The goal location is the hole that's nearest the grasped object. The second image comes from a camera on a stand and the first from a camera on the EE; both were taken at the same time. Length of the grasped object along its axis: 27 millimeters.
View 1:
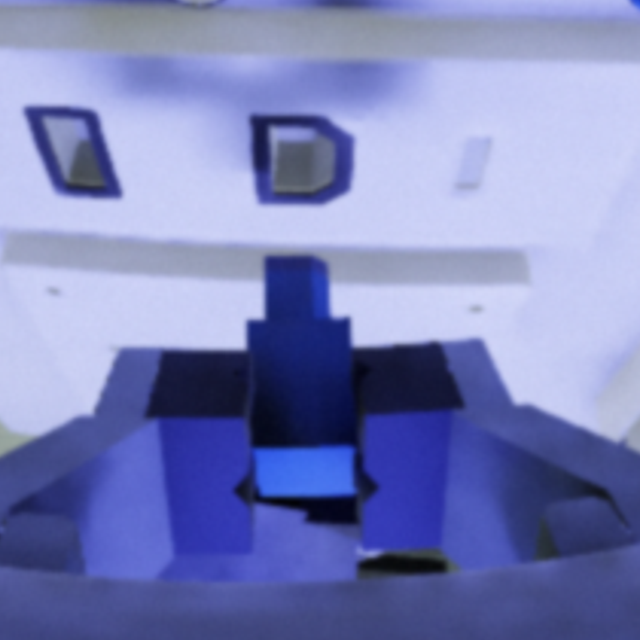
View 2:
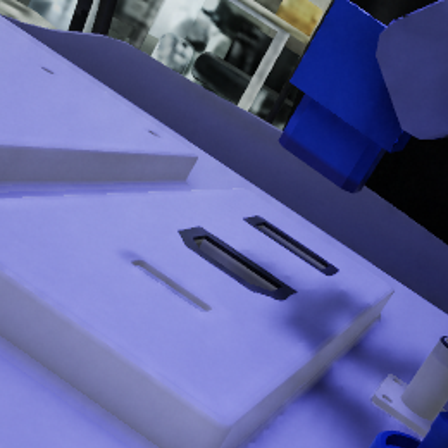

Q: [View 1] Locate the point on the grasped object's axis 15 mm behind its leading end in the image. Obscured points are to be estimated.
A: (301, 387)

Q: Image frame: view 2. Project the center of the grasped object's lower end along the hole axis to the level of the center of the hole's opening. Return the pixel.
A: (253, 276)

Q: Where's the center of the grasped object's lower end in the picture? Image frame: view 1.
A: (298, 286)

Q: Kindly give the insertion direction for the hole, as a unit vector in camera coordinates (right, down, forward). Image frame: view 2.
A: [-0.53, 0.81, 0.25]

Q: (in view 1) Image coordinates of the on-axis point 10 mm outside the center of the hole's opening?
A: (299, 217)

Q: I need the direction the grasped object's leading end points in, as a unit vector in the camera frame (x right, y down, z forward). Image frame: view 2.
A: [-0.54, 0.78, 0.32]

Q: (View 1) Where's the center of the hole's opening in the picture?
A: (302, 164)

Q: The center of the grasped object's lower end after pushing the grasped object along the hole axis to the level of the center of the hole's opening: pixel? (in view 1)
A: (304, 146)

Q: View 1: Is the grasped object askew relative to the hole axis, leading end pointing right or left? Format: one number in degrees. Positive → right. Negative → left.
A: -4

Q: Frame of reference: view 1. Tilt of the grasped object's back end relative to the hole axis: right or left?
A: Right

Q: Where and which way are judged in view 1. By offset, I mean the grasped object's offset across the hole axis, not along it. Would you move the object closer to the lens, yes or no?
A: No

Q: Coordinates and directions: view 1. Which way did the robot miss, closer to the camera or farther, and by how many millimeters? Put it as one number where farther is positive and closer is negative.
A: -4.6 mm

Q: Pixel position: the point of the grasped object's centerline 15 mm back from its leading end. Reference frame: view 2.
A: (361, 95)

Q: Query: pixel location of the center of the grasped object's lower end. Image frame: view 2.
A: (318, 167)

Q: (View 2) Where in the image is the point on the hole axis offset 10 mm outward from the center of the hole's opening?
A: (260, 219)

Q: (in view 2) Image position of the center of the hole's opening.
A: (234, 263)

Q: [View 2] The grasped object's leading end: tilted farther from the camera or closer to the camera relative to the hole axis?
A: Farther

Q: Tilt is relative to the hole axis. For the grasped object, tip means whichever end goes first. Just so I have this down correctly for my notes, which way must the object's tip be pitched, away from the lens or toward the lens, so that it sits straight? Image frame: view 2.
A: Toward
